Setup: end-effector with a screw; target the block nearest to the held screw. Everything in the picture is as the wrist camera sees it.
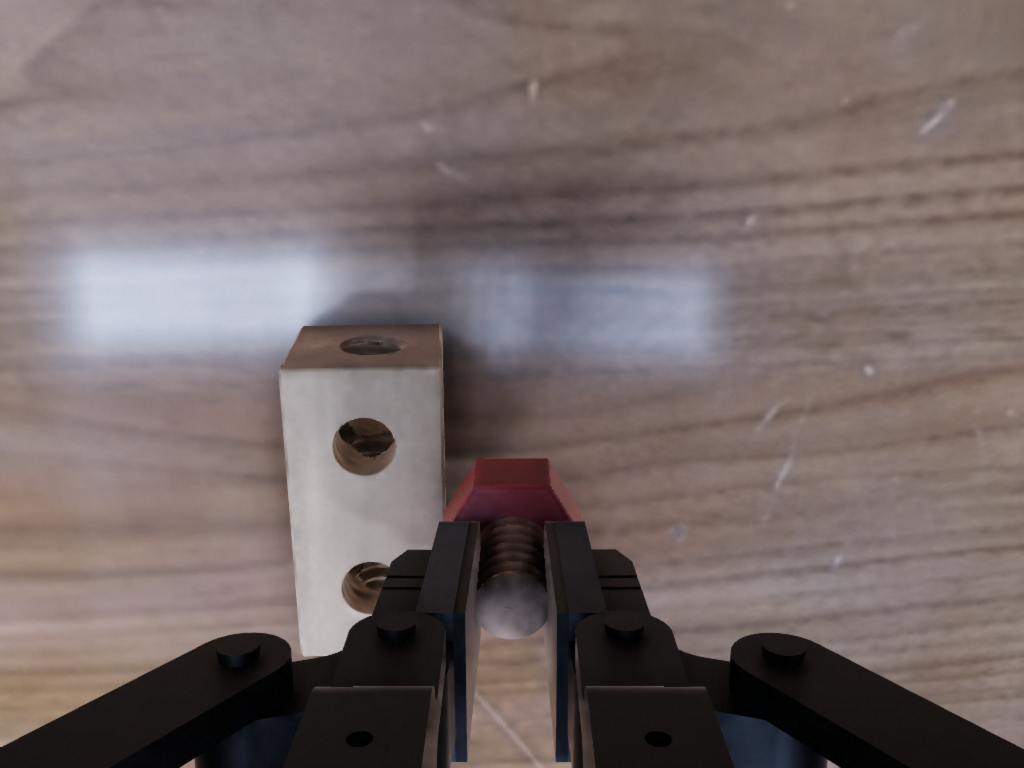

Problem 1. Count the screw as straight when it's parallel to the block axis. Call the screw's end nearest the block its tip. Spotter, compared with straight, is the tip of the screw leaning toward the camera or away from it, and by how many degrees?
Toward the camera, 2°

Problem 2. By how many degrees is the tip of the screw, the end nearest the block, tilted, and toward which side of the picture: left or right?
4° to the right

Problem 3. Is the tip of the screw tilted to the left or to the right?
The tip is tilted to the right.

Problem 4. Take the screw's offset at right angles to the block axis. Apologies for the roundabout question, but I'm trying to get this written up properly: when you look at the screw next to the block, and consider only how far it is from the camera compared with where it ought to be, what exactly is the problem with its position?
It's too close to the camera

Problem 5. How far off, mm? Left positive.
-27.4 mm

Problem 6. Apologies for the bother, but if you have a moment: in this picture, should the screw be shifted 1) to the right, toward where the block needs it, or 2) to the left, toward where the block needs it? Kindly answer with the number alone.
2

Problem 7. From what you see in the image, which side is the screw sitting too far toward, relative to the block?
The right
